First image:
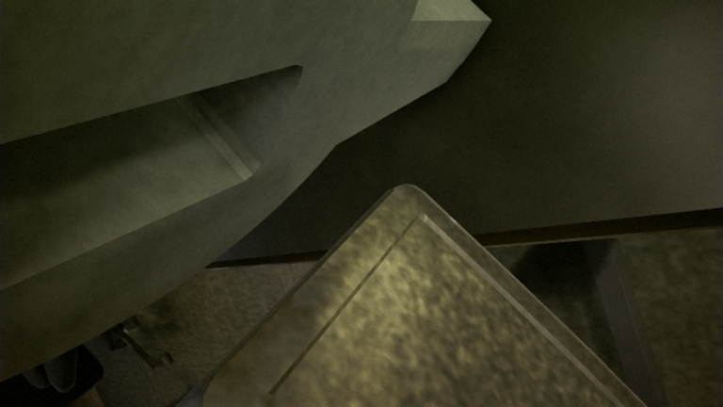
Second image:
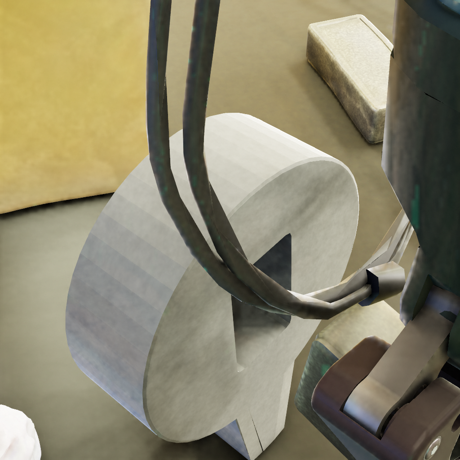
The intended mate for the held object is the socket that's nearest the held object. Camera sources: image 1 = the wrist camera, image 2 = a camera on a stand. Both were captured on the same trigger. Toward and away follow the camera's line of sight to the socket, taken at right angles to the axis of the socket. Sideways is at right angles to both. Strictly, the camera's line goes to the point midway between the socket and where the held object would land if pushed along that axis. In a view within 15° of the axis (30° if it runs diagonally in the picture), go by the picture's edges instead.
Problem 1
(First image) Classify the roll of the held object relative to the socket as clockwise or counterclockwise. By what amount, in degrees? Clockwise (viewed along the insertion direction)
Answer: 2° clockwise
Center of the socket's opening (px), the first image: [151, 173]
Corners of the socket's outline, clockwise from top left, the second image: [230, 284], [291, 230], [291, 323], [237, 375]
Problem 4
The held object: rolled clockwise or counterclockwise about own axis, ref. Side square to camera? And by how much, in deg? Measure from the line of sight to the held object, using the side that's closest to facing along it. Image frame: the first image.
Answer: 33° clockwise
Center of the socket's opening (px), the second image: [263, 305]
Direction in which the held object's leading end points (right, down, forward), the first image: [-0.70, -0.71, 0.04]
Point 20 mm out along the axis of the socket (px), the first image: [226, 265]
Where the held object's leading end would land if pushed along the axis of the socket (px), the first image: [168, 160]
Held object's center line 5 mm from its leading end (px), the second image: [336, 356]
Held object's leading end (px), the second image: [326, 347]
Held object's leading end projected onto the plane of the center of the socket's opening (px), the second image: [266, 307]
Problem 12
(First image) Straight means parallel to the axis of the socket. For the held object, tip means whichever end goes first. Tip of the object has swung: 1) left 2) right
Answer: 1
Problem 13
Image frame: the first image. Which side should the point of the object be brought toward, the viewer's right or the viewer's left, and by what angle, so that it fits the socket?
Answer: The viewer's right, 5°
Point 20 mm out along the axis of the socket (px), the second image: [304, 332]
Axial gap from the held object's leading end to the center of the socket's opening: 29.0 mm
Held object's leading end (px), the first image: [280, 295]
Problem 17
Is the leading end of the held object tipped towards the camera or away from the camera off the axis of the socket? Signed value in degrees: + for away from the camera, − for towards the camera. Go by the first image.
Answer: -8
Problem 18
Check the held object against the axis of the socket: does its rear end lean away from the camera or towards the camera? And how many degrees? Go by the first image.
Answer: 8° away
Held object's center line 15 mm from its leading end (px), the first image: [349, 366]
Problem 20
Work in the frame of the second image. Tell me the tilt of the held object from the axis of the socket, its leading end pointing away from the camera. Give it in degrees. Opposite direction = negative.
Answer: -5
